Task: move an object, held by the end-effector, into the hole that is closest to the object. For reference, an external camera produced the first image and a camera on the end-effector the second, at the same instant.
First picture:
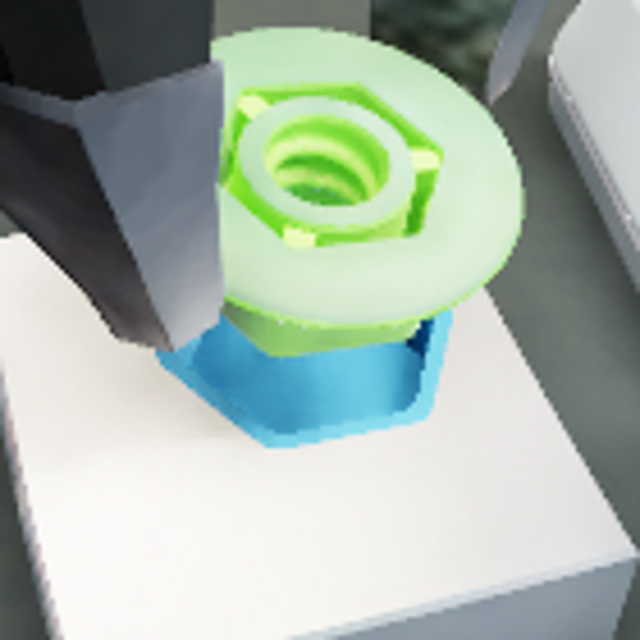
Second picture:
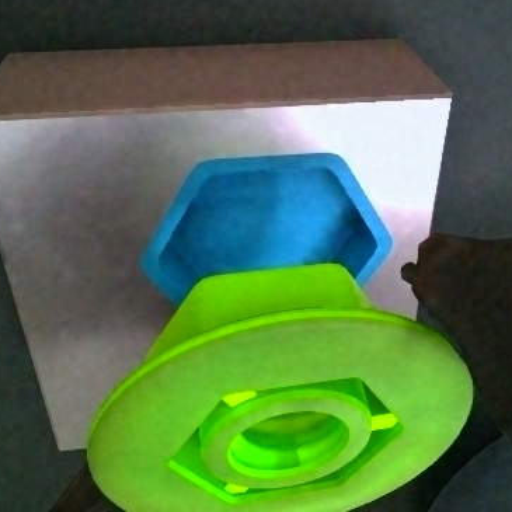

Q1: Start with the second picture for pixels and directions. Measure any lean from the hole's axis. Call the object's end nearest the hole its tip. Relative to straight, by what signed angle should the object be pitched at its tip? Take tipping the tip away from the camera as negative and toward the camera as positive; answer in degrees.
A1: -7°
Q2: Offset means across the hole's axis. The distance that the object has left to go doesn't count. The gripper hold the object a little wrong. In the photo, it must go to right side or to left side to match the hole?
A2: Right side
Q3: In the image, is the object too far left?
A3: Yes
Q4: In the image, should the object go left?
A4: No
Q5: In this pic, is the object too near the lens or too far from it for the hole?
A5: Too far
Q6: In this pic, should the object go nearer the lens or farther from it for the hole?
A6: Nearer
